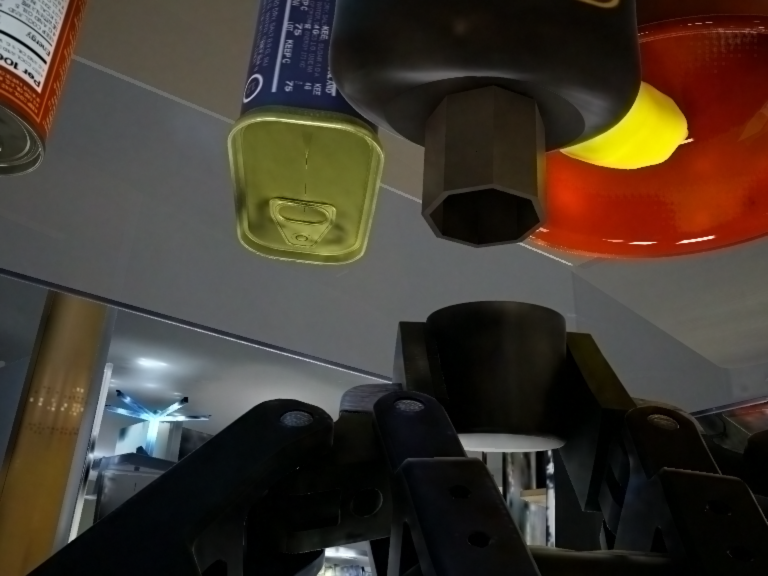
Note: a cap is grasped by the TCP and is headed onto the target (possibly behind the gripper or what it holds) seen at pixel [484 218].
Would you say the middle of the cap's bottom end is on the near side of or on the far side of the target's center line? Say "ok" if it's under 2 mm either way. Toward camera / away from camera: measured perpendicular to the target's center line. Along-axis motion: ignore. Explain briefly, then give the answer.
Leading end at (494, 321), target at (484, 218)
Gap along the axis ≈ 13.4 mm
Pushed straight on, it lands at (495, 266)
Its miss has a component of 47.7 px to the far side
Scale that way ≈ 2.23 px/mm
Offset = 47.7 / 2.23 = 21.4 mm
So: Far side
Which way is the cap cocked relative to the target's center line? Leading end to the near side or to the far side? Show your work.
If it were straight, the cap would be seen about 67° from end-on
It's seen about 73° from end-on
Its back end leans 73 - 67 = 6° to the far side, so its leading end points to the near side
So: Near side
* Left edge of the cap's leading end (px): (425, 320)
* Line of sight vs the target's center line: 60 degrees
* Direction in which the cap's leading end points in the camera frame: [0.05, -0.95, 0.32]
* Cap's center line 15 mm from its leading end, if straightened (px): (494, 387)
